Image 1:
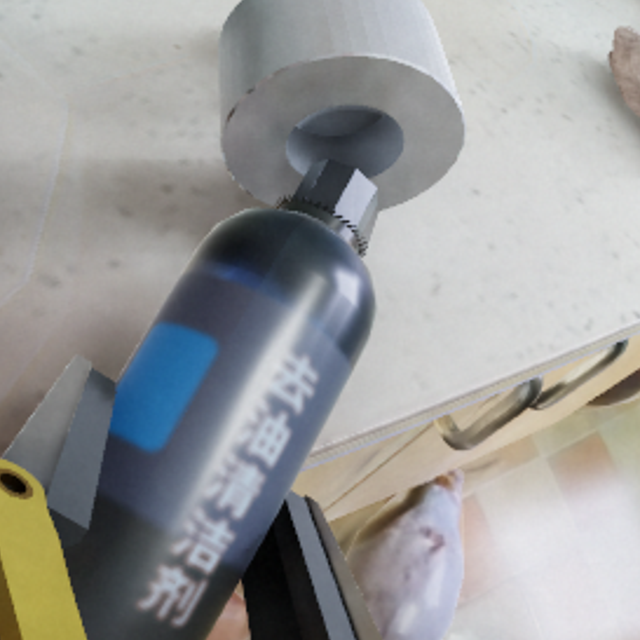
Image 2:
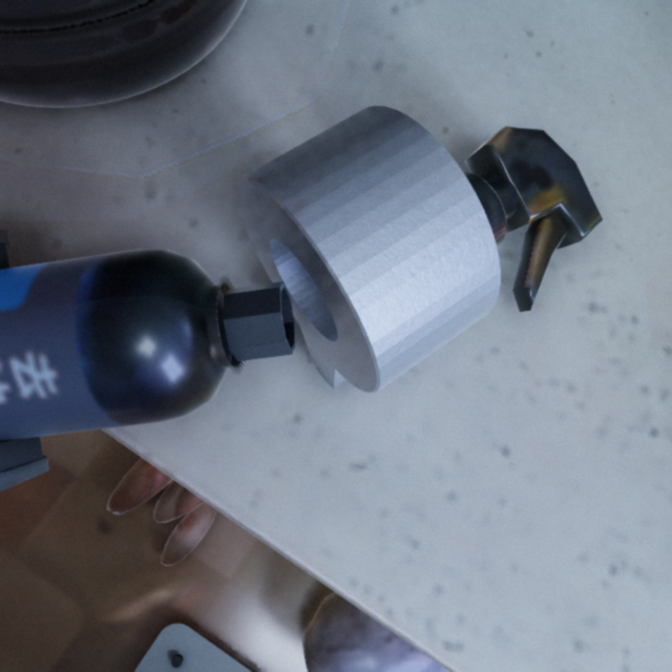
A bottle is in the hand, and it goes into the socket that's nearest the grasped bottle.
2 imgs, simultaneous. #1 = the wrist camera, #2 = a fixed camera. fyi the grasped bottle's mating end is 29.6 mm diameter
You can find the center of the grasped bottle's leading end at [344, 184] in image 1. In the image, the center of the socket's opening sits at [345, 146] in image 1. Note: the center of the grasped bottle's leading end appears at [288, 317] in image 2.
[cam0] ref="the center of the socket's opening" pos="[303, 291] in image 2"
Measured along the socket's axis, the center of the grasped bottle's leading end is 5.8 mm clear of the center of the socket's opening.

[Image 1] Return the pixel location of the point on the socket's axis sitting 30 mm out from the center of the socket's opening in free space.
[360, 237]
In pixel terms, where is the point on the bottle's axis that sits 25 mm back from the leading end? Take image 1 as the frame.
[304, 256]
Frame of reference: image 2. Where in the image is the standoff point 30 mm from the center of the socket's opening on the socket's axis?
[206, 352]
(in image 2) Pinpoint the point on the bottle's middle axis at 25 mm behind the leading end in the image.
[202, 329]
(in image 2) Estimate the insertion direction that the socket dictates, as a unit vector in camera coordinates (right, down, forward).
[0.81, -0.54, 0.22]
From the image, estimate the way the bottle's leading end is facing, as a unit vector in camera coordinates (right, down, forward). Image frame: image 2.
[0.99, -0.13, -0.09]
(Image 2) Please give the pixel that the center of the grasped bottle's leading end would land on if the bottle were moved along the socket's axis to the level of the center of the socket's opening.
[305, 306]
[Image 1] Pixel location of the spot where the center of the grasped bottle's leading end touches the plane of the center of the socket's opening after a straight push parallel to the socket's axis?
[342, 168]
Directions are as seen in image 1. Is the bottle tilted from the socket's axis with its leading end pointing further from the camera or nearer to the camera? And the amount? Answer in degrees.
1° nearer
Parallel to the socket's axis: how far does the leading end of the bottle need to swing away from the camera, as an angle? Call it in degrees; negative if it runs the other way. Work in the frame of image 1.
+1
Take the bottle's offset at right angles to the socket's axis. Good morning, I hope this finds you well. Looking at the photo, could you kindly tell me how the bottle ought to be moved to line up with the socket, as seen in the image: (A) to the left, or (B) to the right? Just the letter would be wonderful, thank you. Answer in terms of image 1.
B
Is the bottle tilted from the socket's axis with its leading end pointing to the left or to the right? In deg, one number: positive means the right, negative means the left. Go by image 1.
+32
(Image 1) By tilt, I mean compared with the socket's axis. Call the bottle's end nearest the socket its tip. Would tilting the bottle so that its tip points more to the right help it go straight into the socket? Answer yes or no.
no
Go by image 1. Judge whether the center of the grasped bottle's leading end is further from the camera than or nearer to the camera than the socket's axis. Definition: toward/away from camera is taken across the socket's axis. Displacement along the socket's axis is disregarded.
further
